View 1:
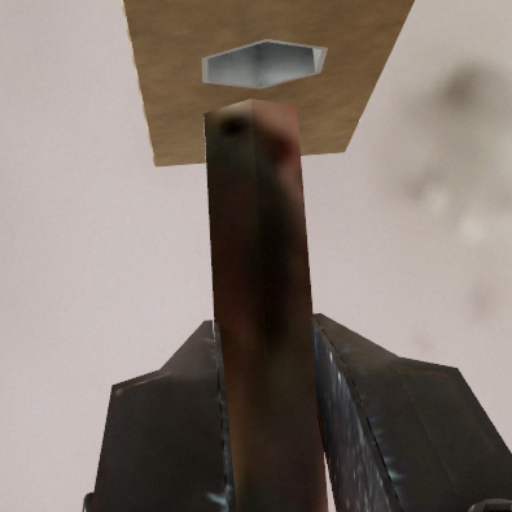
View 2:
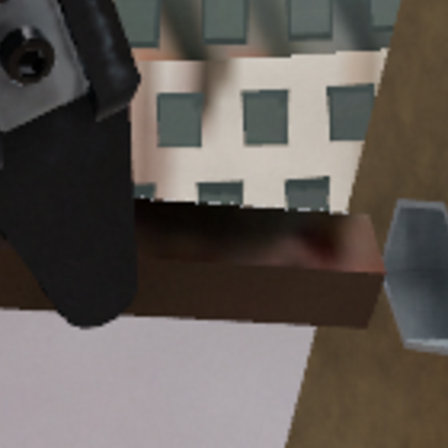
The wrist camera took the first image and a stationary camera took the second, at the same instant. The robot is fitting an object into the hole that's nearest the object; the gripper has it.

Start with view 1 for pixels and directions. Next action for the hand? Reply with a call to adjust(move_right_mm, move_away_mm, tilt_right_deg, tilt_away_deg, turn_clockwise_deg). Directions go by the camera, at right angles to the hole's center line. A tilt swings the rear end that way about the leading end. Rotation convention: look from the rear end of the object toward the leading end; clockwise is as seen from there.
adjust(2.7, -0.2, -1, 5, 0)
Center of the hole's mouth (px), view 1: (263, 65)
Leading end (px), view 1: (249, 119)
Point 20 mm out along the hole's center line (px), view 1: (274, 196)
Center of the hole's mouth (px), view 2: (424, 276)
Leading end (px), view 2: (349, 269)
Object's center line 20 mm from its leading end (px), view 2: (191, 262)
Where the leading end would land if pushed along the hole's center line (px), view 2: (412, 267)
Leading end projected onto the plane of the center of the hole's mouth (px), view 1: (244, 68)
